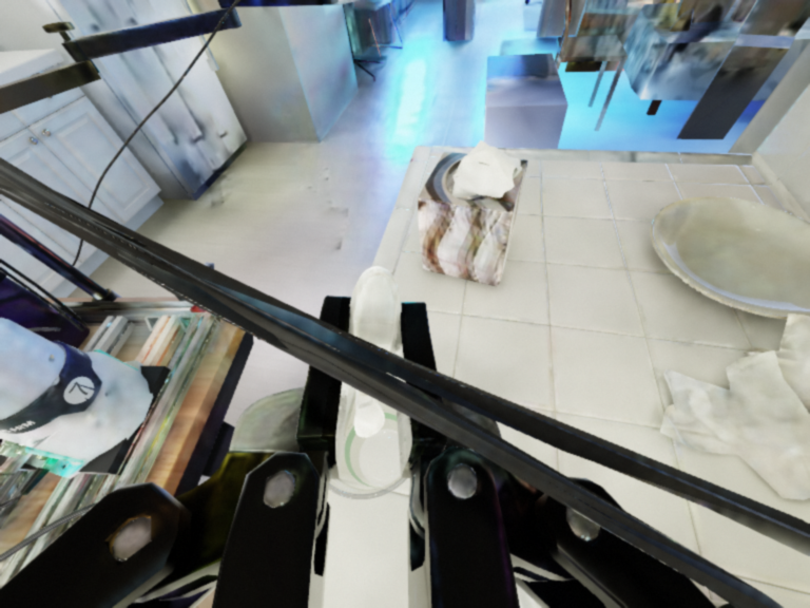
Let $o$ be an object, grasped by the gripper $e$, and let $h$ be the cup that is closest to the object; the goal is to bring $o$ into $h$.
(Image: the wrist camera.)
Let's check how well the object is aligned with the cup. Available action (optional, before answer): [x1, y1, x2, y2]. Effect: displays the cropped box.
[130, 238, 500, 608]
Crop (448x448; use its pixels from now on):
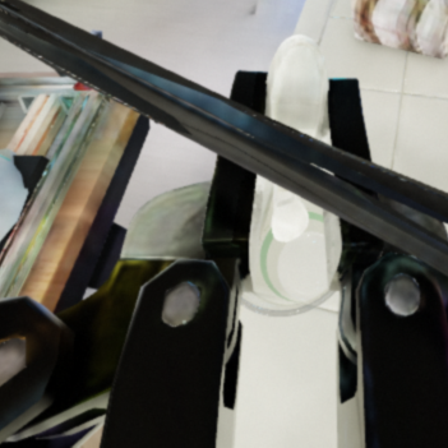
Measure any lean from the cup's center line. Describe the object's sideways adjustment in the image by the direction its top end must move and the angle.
Left, 12°
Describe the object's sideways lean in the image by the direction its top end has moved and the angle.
Right, 12°
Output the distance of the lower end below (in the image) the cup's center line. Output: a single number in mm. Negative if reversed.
19
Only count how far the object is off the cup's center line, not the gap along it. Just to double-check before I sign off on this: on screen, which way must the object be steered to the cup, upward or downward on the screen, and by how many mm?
Upward, 19 mm
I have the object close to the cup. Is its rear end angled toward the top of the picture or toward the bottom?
Bottom
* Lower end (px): (283, 240)
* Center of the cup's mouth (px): (285, 230)
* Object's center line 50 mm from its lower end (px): (285, 212)
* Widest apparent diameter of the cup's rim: 149 px
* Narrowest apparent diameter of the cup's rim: 134 px
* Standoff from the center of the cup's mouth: 50 mm
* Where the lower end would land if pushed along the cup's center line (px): (298, 261)
